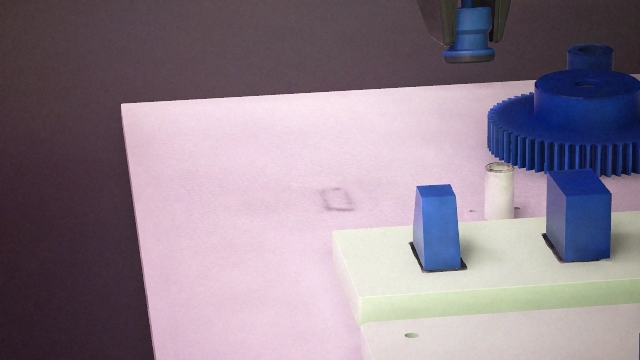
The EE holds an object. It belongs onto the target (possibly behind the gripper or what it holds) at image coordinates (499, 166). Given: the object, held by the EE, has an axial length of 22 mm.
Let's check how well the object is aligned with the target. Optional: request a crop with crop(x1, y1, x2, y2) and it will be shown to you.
crop(330, 0, 580, 250)
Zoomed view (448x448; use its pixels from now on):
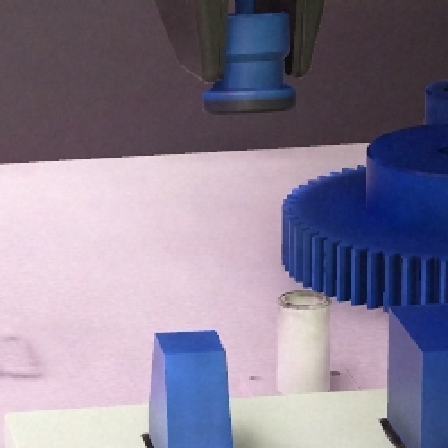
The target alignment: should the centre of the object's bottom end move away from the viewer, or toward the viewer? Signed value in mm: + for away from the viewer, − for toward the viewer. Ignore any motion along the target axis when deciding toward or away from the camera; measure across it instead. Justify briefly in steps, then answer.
Bottom at [249, 111], target at [304, 298]
Gap along the axis ≈ 31.1 mm
Pushed straight on, it lands at [249, 302]
Its miss has a component of 4.8 px toward the viewer
Scale that way ≈ 2.02 px/mm
Offset = 4.8 / 2.02 = 2.4 mm
Answer: +2.4
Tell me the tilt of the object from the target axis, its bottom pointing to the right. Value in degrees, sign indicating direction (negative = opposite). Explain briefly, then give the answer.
Bottom at [249, 111]
10 mm back along its center line: [247, 45]
If it were straight, that would be at [249, 47]
The difference has a component of 2.9 px to the left
At about 6.55 px/mm, that's 2.9 / 6.55 = 0.4 mm
Its back end leans asin(0.4 / 10) = 2° that way, so its bottom points to the right
Answer: +2
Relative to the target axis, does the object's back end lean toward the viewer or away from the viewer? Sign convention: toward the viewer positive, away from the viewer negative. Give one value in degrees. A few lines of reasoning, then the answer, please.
If it were straight, the object would be seen about 74° from end-on
It's seen about 87° from end-on
Its back end leans 87 - 74 = 13° away from the viewer, so its bottom points toward the viewer
Answer: -13
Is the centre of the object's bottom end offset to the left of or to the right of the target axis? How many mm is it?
Left, 8.5 mm
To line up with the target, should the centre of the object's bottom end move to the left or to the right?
Right
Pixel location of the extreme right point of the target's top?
[331, 298]
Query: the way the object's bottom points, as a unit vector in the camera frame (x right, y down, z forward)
[0.05, 0.99, 0.10]
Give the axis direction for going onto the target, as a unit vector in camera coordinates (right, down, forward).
[0.02, 0.95, 0.32]
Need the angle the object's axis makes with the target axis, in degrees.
13 deg
